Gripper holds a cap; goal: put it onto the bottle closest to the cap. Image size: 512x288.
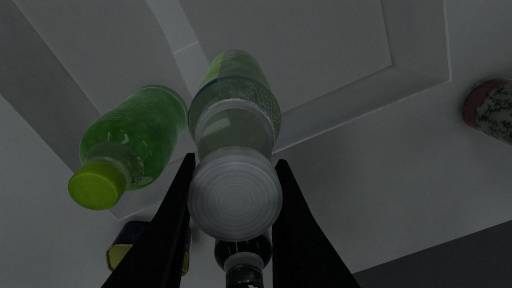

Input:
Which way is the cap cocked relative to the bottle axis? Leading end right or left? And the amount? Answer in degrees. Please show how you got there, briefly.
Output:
Leading end at (235, 187)
10 mm back along its center line: (235, 198)
If it were straight, that would be at (235, 202)
The difference has a component of 0.3 px right
At about 2.39 px/mm, that's 0.3 / 2.39 = 0.1 mm
Its back end leans asin(0.1 / 10) = 1° that way, so its leading end points left
So: 1 degree left

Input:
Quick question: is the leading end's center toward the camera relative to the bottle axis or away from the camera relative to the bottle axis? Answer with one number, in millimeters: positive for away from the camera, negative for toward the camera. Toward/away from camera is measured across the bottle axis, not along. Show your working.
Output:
Leading end at (235, 187), bottle at (235, 152)
Gap along the axis ≈ 8.1 mm
Pushed straight on, it lands at (235, 178)
Its miss has a component of 26.1 px away from the camera
Scale that way ≈ 1.82 px/mm
Offset = 26.1 / 1.82 = 14.3 mm
So: +14.3

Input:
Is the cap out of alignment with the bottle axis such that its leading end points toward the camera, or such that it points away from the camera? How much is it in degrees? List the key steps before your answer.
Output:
If it were straight, the cap would be seen about 36° from end-on
It's seen about 27° from end-on
Its back end leans 36 - 27 = 9° toward the camera, so its leading end points away from the camera
So: 9 degrees away
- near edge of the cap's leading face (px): (235, 145)
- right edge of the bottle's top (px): (272, 152)
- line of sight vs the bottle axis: 28 degrees
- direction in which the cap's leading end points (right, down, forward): [-0.09, -0.29, 0.95]
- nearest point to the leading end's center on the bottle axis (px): (235, 160)
